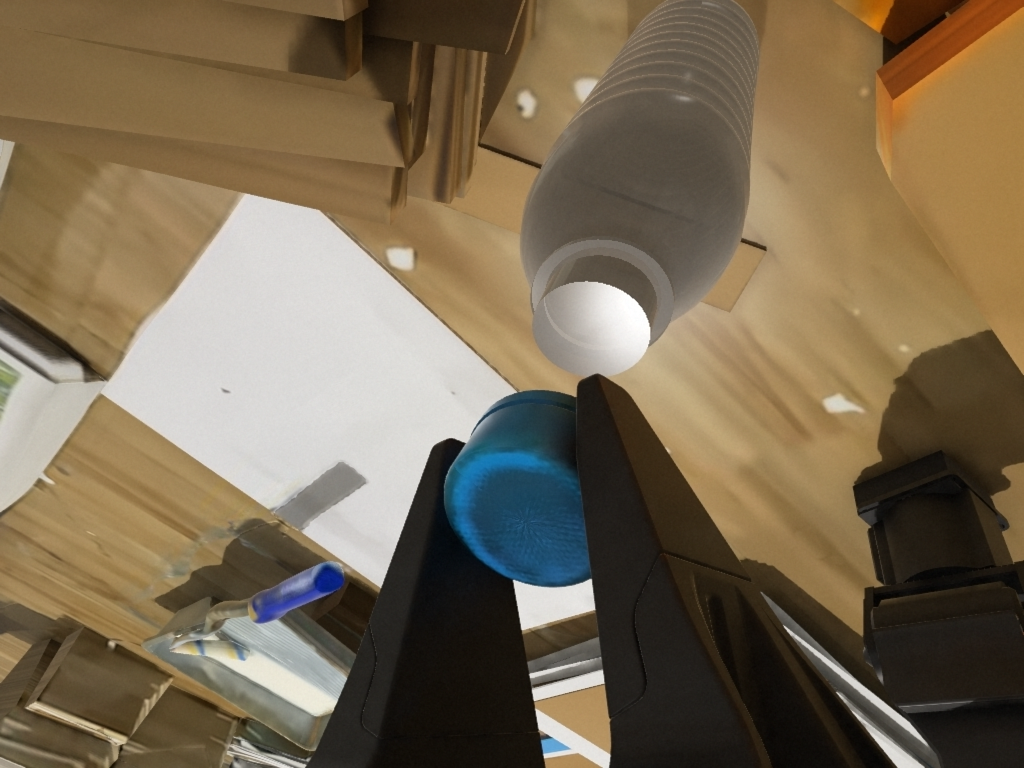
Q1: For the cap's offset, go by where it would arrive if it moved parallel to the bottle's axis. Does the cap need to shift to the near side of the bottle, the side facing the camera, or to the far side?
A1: near

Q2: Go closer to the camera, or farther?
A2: Closer.

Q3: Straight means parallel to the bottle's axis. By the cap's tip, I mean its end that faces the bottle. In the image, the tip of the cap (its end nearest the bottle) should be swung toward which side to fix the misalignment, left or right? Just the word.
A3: left

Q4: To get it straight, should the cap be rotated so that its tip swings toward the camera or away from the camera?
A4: Toward the camera
